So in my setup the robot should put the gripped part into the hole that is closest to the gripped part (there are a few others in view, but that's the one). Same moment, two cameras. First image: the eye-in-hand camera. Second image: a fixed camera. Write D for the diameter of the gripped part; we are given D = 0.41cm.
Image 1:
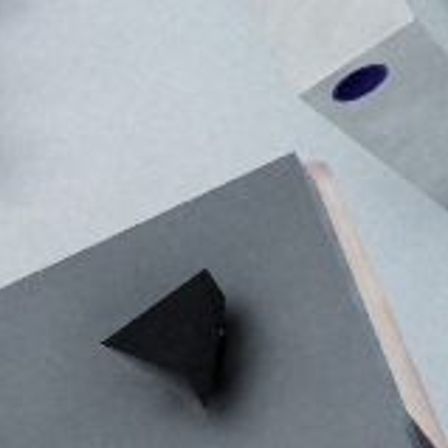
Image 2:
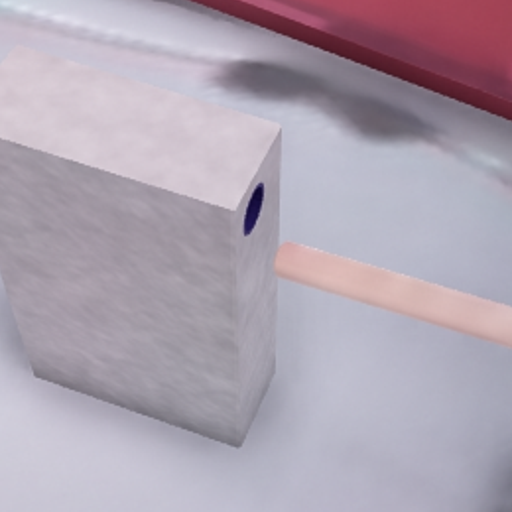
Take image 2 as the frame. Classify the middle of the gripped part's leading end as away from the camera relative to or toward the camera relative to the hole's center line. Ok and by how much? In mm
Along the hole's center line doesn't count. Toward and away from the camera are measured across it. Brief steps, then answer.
Image 2: leading end at (280, 258), hole at (253, 209)
Image 1: leading end at (308, 169), hole at (360, 83)
Let g be the gap along the axis, d the offset away from image 2's camera, and s the offset downward in image 2
s ≈ 4.4 mm
In image 2 it looks 4.2 mm out along the axis: 0.97 g + 0.25 d = 4.2
In image 1 it looks -9.1 mm across the axis (right is positive): 0.73 d - 0.69 s = -9.1
Solving: g = 6.5 mm, d = -8.3 mm
Answer: toward, 8.3 mm
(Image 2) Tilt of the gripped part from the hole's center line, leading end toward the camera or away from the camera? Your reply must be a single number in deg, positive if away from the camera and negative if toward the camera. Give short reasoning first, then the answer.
If it were straight, the gripped part would be seen about 78° from end-on
It's seen about 70° from end-on
Its rear end leans 78 - 70 = 8° toward the camera, so its leading end points away from the camera
Answer: 8
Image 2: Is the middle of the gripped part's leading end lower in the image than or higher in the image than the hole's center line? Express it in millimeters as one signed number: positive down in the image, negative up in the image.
4.4
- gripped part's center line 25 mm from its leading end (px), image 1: (397, 379)
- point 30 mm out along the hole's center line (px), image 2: (496, 284)
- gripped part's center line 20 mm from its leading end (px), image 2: (452, 309)
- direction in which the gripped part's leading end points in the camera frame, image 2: [-0.93, -0.28, 0.22]
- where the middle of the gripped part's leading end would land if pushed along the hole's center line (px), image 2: (224, 240)
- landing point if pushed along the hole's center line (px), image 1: (278, 117)
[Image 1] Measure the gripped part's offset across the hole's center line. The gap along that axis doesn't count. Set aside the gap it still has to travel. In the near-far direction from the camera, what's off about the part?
It's too near the camera.
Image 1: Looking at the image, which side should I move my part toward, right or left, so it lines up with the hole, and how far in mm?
Right, 9.2 mm
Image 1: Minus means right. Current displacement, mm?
9.2 mm
